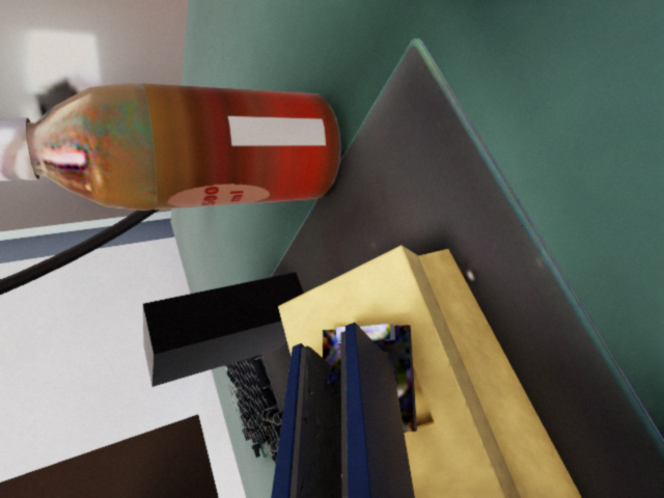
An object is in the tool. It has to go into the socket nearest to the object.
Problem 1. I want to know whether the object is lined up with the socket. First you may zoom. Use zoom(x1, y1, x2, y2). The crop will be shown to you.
zoom(180, 238, 440, 498)
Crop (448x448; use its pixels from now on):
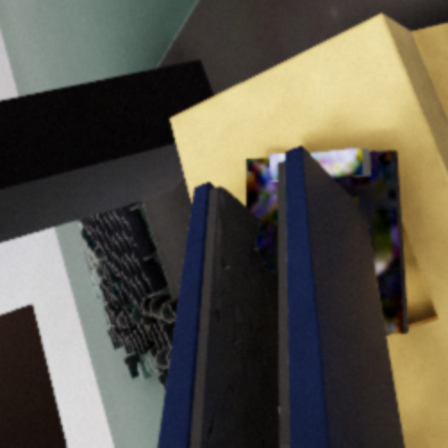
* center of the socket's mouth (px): (331, 256)
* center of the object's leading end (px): (323, 238)
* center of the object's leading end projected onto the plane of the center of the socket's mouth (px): (330, 237)
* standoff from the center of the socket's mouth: 4.1 mm
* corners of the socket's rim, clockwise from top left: (241, 204), (374, 148), (438, 319), (288, 366)
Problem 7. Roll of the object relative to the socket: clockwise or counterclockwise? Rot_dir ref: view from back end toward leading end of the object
clockwise
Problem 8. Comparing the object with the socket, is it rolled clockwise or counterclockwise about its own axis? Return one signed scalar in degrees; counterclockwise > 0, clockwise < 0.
-18
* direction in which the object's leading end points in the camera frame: [0.48, 0.23, 0.85]
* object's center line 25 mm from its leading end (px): (272, 242)
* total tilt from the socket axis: 1°
